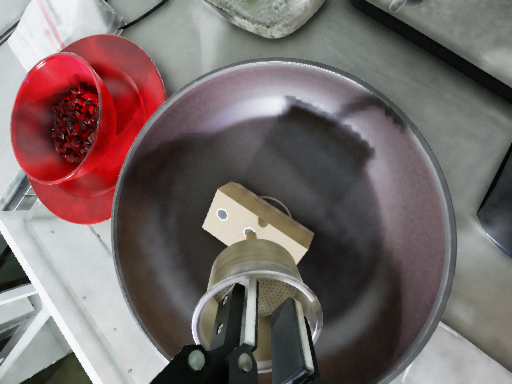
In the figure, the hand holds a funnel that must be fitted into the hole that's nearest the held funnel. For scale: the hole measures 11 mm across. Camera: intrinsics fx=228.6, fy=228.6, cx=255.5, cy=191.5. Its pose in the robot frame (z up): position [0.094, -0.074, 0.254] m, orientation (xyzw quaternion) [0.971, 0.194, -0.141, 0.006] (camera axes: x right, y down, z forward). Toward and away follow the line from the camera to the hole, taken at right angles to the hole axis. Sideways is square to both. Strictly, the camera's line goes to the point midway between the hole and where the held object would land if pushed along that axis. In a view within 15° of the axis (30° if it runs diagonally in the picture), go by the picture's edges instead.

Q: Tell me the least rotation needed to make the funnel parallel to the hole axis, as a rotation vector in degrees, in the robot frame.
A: [9, -24, -10]
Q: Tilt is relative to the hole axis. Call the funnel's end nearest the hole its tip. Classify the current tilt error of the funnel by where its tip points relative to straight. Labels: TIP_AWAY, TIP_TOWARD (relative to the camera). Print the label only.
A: TIP_AWAY
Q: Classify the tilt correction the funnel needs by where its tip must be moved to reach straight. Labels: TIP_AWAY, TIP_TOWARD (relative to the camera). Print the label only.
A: TIP_TOWARD
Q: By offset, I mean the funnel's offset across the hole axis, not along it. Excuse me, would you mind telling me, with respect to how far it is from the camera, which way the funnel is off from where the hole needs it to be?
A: Too near the camera
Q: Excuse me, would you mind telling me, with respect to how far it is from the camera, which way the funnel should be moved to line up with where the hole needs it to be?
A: Farther from the camera
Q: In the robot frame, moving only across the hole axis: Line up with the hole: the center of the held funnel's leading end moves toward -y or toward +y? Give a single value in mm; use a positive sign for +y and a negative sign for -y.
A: -4.8
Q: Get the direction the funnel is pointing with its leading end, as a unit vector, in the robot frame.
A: [-0.43, 0.20, -0.88]
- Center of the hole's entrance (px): (249, 233)
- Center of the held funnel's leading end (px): (251, 235)
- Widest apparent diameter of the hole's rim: 11 px
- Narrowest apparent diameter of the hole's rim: 9 px
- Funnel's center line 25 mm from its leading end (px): (252, 250)
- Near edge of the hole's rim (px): (252, 230)
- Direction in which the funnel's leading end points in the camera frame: [-0.06, -0.31, 0.95]
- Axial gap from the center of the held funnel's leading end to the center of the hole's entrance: 8.9 mm
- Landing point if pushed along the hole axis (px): (255, 231)
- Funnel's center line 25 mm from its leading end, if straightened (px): (238, 250)
